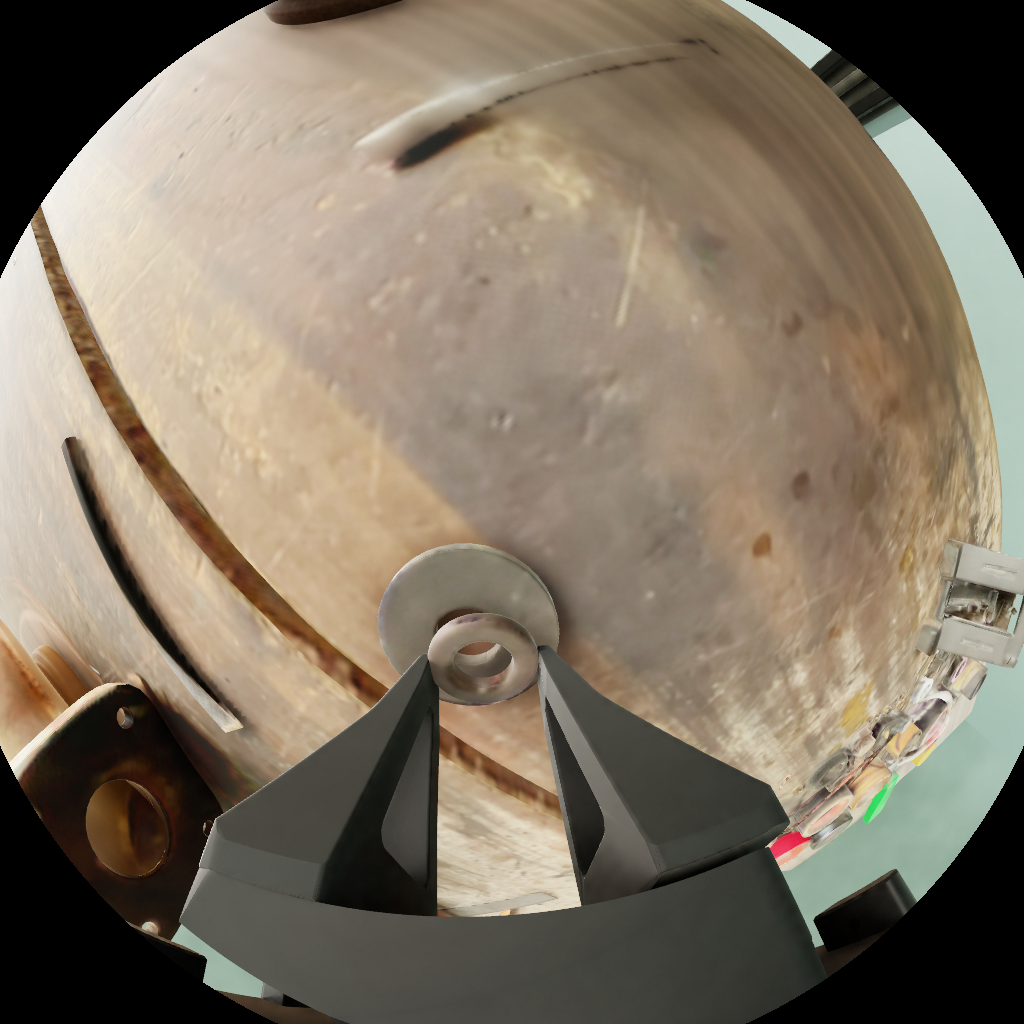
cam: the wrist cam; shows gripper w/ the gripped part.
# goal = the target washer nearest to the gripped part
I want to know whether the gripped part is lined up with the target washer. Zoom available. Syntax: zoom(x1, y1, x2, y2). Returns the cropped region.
zoom(260, 400, 600, 740)
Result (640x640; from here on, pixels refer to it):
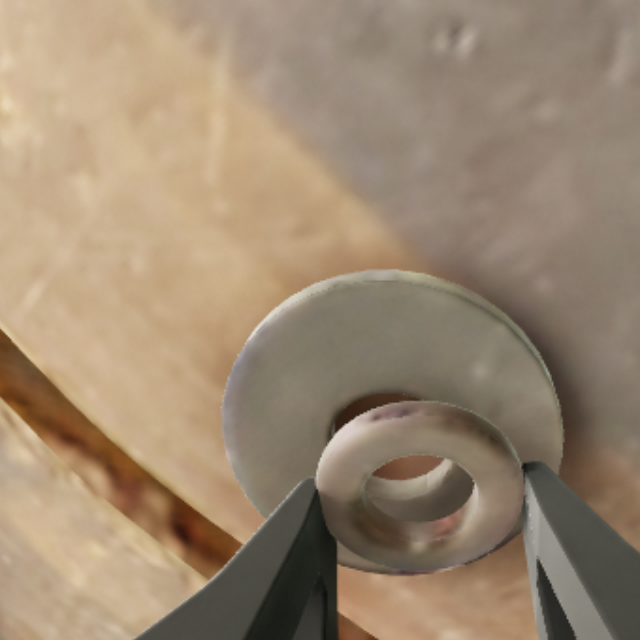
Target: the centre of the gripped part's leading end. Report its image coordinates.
(419, 482)
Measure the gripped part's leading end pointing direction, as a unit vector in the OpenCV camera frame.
[-0.09, -0.36, 0.93]
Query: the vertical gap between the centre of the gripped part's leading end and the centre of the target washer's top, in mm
7.6 mm
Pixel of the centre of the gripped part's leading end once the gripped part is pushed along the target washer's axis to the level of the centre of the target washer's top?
(421, 453)
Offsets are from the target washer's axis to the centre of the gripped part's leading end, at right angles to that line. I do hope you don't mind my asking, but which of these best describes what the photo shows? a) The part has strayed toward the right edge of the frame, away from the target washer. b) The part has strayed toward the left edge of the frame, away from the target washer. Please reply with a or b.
a
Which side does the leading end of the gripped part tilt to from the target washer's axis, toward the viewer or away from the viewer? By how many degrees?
Toward, 6°
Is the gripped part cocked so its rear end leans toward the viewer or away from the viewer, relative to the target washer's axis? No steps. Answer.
Away
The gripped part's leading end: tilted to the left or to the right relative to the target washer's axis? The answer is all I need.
Left
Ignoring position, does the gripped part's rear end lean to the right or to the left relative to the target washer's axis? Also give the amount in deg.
Right, 4°
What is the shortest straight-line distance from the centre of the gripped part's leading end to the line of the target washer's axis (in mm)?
4.8 mm
